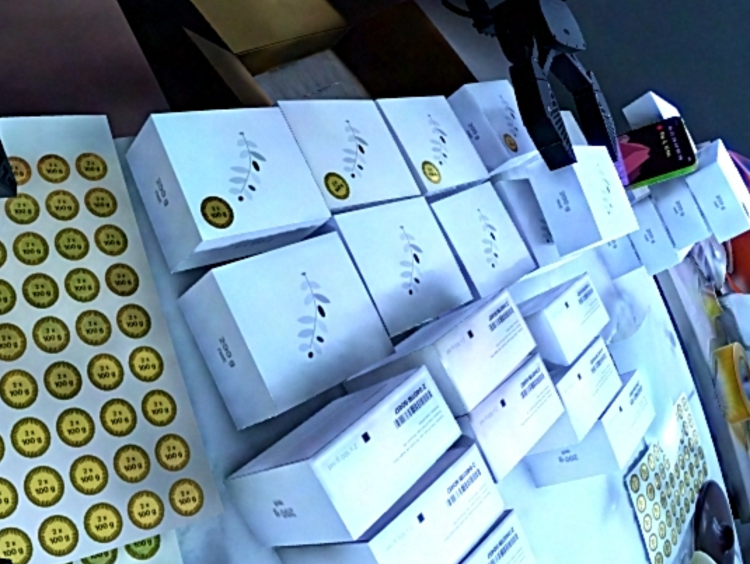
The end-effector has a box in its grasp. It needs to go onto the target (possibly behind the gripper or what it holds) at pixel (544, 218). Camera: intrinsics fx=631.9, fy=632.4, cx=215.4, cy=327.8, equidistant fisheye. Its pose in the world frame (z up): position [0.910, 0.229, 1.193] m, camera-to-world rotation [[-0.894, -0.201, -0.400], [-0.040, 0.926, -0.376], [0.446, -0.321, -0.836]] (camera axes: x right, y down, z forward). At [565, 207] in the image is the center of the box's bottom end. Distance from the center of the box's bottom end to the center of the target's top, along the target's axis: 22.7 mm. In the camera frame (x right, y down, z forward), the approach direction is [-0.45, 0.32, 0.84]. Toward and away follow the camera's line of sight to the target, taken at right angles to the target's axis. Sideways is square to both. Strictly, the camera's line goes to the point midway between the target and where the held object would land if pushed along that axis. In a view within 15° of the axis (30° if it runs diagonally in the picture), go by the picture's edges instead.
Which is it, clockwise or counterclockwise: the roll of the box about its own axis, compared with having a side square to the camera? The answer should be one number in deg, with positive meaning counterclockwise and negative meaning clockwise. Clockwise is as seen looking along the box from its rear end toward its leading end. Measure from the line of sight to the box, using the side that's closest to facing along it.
-6.0
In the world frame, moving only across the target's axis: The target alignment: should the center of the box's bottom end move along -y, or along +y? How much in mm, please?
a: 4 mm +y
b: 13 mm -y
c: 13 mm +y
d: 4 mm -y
a
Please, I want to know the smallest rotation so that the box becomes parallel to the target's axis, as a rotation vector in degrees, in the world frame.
[4, 1, 0]
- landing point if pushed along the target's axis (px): [547, 217]
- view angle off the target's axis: 63.9°
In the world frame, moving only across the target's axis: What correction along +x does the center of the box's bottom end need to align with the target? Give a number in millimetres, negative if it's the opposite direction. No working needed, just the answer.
7
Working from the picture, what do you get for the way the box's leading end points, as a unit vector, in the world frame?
[0.02, -0.07, -1.00]
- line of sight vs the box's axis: 65.1°
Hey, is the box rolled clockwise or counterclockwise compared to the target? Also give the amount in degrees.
0.0°
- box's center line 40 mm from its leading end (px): [599, 191]
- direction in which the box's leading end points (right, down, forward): [-0.46, 0.25, 0.85]
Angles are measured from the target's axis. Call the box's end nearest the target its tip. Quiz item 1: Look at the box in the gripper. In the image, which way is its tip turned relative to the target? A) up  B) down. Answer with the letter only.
A
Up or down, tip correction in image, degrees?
Down 3.9°
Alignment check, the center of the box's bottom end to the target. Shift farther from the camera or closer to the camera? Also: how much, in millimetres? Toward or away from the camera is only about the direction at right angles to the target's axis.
Hard to tell from this view: somewhere between 12 mm closer and 2 mm farther. I'd look again from closer, or from another side.
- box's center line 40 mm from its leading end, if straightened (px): [598, 189]
